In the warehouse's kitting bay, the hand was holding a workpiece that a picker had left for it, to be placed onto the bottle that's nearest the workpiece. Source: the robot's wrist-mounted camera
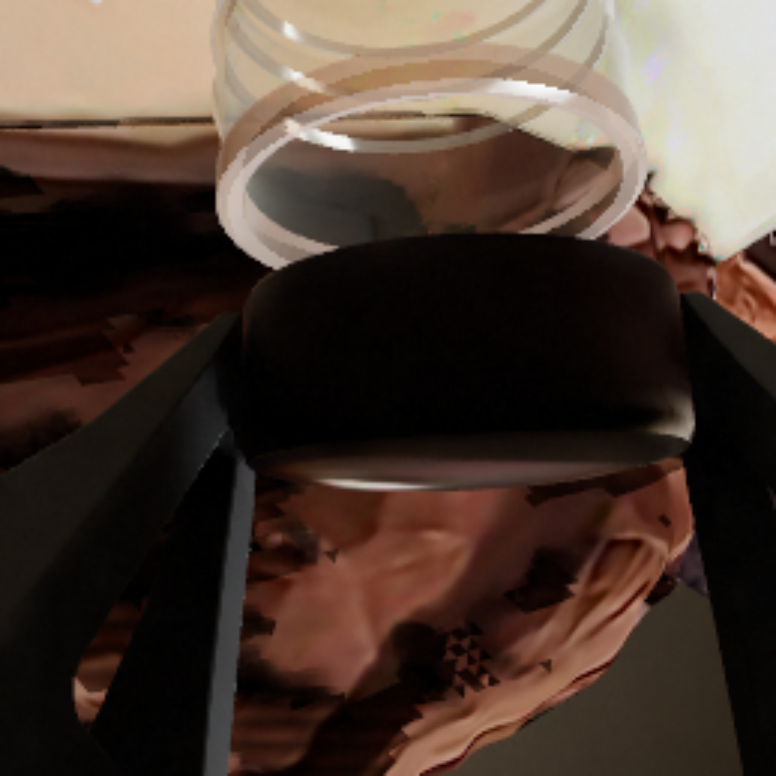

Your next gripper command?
Swing the workpiece's tail end 4 degrees right and 4 degrees towards the camera, pivoting on its leading end. Shift the workpiece 1.6 mm left and 21.2 mm towards the camera. Then push it straight on.

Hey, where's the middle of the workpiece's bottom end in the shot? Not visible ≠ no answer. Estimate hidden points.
(461, 309)

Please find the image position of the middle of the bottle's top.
(435, 209)

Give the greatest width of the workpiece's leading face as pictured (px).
432

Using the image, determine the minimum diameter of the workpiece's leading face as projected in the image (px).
129

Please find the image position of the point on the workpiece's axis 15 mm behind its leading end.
(467, 427)

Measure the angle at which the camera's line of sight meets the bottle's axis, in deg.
63

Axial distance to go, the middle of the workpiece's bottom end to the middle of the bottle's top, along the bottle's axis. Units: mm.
3.6 mm

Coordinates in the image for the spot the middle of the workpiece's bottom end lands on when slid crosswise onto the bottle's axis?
(438, 239)

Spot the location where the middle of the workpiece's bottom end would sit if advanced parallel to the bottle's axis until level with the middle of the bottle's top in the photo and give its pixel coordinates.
(458, 283)

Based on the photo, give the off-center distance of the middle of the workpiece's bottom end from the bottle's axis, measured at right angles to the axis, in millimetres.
21.2

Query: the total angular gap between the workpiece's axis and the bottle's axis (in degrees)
6
